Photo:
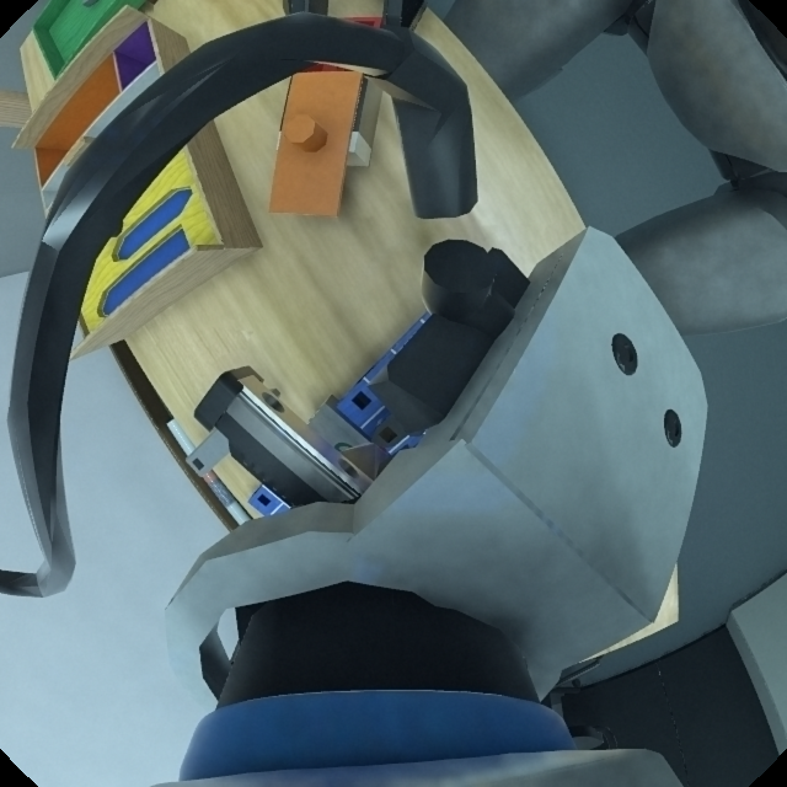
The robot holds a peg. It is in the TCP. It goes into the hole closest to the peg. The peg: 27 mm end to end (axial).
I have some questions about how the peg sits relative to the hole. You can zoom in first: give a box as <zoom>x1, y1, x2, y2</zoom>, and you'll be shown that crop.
<zoom>320, 360, 450, 490</zoom>
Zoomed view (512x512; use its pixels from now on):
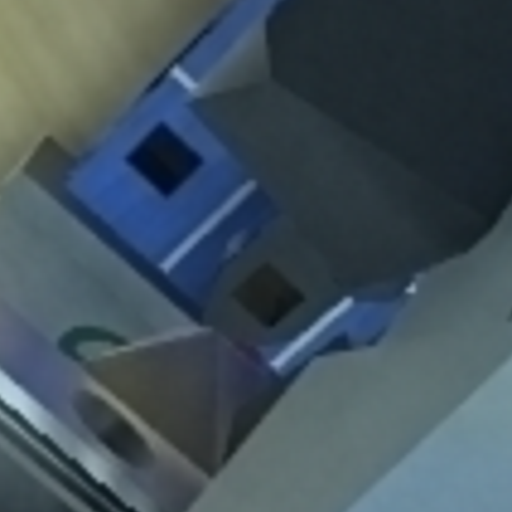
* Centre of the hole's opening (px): (267, 296)
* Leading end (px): (244, 356)
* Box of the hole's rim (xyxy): [228, 260, 307, 330]
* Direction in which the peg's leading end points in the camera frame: [0.08, -0.30, 0.95]
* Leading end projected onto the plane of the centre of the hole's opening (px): (267, 279)
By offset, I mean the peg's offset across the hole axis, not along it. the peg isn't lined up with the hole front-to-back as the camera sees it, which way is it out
forward, toward the camera
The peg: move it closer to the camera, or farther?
Farther
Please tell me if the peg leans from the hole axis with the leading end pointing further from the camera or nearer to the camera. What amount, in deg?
Hard to tell from this view: somewhere between 7° nearer and 42° further. A closer look or another angle would help.
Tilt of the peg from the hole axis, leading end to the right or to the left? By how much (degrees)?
Can't tell exactly from this view: somewhere between 40° left and 8° right. A closer look or another angle would help.
